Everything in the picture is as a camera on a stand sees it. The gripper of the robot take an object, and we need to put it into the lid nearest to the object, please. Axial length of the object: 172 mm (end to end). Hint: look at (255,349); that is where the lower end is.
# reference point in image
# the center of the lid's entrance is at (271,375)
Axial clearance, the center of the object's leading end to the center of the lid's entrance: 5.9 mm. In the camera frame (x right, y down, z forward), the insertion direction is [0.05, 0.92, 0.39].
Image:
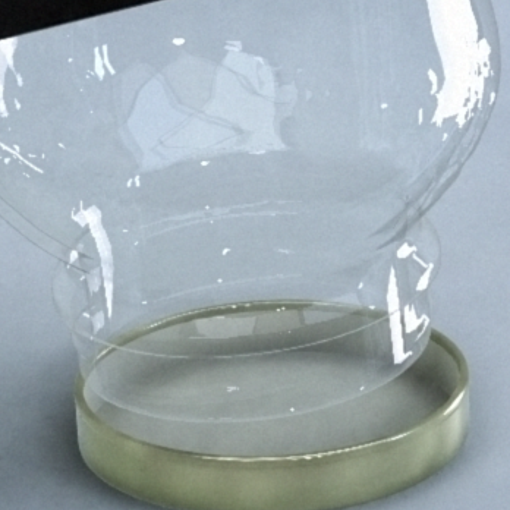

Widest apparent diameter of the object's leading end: 353 px
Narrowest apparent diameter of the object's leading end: 143 px
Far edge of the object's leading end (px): (252,280)
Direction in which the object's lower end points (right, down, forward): [0.12, 0.91, 0.40]
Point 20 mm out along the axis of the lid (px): (265,264)
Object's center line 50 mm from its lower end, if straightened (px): (241,63)
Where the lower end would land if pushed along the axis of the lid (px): (257,381)
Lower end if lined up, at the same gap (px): (269,343)
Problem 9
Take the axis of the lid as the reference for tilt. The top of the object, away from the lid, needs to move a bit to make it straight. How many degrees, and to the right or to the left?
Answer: 4° to the right
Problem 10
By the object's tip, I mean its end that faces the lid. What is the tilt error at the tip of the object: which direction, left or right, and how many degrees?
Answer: Right, 4°
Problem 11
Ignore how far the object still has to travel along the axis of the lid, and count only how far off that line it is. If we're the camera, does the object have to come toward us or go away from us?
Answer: away from us
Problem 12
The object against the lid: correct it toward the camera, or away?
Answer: away
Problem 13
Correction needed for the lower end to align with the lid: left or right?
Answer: Right
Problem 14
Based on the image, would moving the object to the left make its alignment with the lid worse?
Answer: Yes
